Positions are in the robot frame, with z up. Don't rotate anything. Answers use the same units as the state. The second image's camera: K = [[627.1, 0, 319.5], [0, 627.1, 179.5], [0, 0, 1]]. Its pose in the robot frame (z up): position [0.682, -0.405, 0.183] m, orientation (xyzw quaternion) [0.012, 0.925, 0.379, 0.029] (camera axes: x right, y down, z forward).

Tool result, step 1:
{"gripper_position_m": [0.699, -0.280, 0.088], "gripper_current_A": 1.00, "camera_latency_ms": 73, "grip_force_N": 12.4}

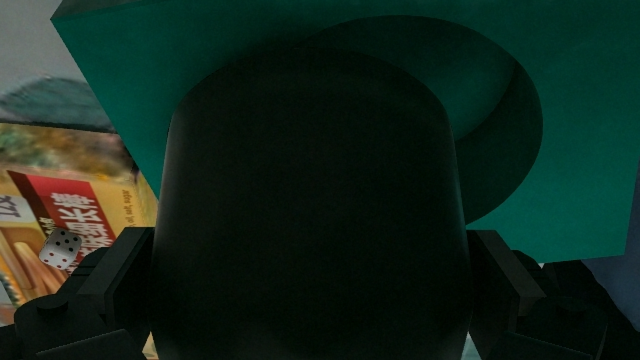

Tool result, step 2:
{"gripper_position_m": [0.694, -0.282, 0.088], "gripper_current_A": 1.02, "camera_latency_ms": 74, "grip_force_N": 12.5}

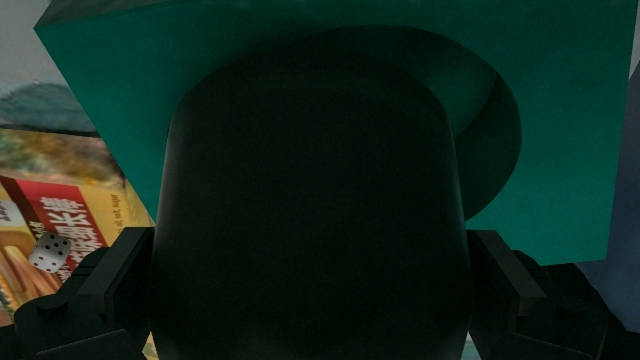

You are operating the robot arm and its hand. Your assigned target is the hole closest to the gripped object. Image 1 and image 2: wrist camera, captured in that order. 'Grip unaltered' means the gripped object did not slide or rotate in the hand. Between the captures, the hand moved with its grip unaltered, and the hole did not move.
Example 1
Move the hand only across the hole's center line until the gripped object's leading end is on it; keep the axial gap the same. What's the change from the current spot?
[-0.016, 0.002, 0.000]
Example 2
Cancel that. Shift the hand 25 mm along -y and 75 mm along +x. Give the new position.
[0.769, -0.307, 0.088]
